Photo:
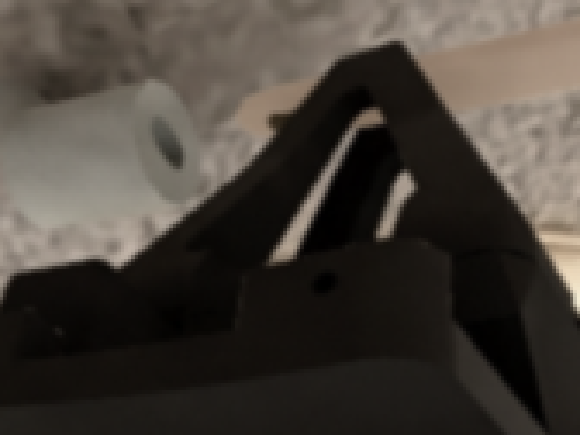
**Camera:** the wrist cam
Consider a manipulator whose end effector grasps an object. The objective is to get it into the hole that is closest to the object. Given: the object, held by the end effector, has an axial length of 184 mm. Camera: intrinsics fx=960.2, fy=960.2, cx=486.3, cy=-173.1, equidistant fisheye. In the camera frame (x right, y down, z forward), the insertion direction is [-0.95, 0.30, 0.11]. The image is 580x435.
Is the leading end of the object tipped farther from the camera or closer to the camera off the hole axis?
farther

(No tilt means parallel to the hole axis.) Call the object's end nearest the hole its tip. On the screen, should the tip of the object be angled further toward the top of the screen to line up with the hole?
No

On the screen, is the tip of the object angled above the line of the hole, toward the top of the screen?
Yes

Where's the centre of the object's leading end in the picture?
[241, 118]

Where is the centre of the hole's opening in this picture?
[168, 142]

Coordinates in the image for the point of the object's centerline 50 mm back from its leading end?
[460, 78]

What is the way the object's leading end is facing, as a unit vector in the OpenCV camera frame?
[-0.92, 0.28, 0.28]

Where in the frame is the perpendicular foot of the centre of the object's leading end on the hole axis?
[244, 126]

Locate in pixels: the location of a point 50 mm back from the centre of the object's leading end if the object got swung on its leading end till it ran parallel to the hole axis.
[468, 62]

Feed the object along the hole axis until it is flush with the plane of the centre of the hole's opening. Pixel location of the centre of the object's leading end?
[165, 136]
